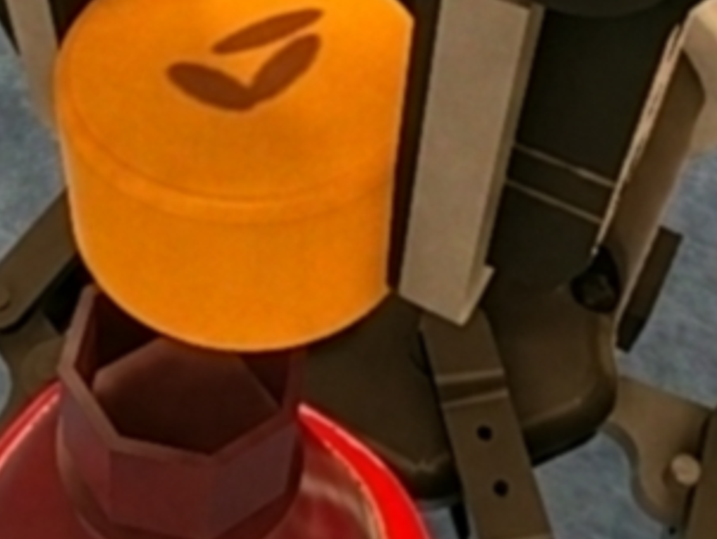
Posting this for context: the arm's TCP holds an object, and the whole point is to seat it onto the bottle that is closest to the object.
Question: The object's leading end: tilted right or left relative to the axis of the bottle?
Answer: right
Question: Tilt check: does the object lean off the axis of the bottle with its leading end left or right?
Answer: right
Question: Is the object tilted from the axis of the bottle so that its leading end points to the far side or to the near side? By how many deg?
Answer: far side, 3 degrees
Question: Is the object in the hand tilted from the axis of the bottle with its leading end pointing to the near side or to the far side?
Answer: far side
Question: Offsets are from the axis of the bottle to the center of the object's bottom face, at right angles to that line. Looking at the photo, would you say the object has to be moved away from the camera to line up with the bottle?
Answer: No
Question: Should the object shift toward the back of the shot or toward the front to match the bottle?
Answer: Toward the front
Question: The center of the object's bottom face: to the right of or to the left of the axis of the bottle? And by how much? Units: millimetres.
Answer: right, 4.2 mm
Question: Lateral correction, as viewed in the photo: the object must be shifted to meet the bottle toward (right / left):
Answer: Left
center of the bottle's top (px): (185, 350)
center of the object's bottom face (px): (242, 200)
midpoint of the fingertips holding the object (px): (287, 100)
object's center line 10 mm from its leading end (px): (241, 125)
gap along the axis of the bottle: 18.7 mm
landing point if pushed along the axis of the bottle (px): (230, 323)
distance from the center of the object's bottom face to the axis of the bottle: 5.5 mm
